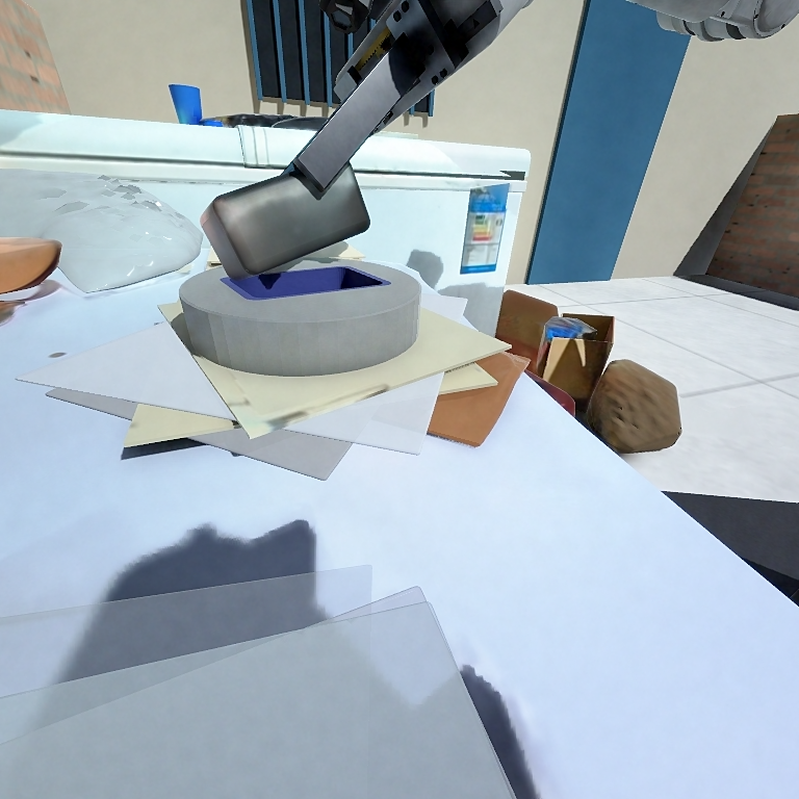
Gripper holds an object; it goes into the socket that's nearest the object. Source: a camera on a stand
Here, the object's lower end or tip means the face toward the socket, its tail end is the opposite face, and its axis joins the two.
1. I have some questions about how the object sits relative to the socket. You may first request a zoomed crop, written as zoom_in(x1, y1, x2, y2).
zoom_in(150, 40, 480, 370)
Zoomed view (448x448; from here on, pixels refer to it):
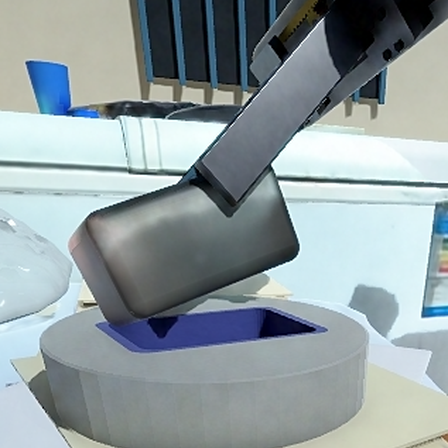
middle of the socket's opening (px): (214, 327)
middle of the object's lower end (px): (206, 294)
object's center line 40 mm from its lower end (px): (164, 198)
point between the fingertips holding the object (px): (196, 201)
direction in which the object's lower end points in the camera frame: [0.33, 0.84, 0.43]
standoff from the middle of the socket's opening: 16 mm
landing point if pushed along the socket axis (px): (209, 328)
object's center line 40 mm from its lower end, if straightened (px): (198, 191)
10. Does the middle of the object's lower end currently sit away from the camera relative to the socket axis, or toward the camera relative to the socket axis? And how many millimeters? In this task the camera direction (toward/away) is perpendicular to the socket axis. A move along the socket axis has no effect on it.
Unclear from this view: somewhere between 12 mm toward and 1 mm toward. I'd look again from closer, or from another side.
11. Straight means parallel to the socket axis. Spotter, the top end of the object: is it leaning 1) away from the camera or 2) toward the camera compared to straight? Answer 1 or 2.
1
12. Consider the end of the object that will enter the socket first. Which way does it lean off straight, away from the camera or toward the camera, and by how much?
Toward the camera, 10°
